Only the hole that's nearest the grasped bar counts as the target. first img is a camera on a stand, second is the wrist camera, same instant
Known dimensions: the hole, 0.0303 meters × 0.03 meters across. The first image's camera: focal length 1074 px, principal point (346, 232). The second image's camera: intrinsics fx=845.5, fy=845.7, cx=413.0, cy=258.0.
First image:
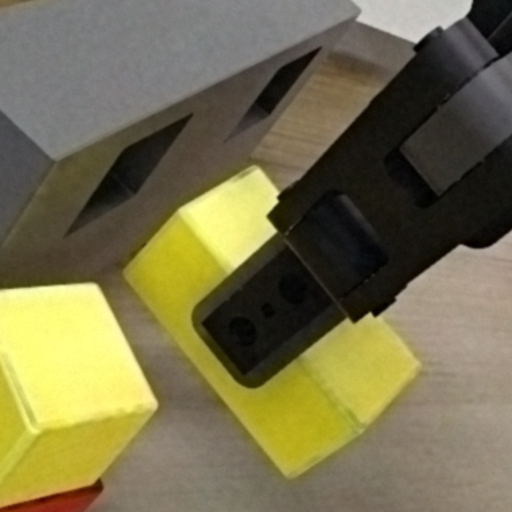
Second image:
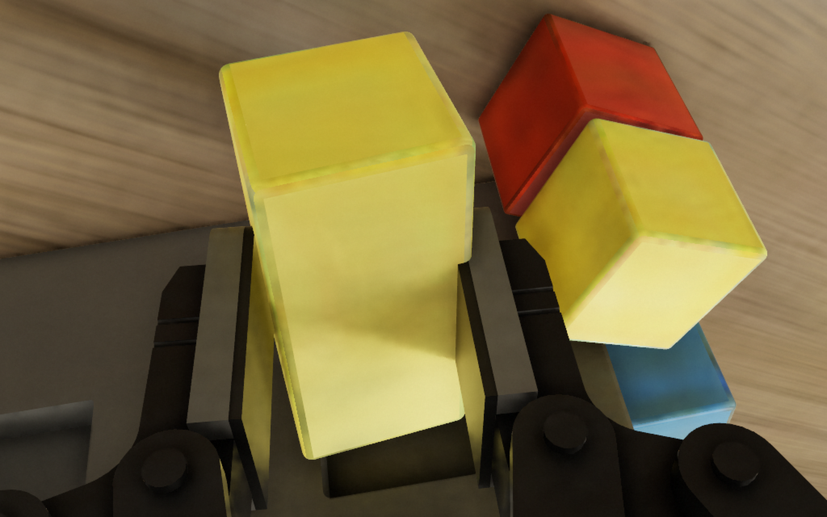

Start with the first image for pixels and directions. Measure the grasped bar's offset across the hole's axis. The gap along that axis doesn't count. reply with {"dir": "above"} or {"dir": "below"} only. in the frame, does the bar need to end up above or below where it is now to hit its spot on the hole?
{"dir": "below"}
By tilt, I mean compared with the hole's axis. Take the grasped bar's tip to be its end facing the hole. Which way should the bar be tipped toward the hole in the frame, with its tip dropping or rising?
dropping
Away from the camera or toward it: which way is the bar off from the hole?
away
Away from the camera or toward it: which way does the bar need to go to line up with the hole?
toward
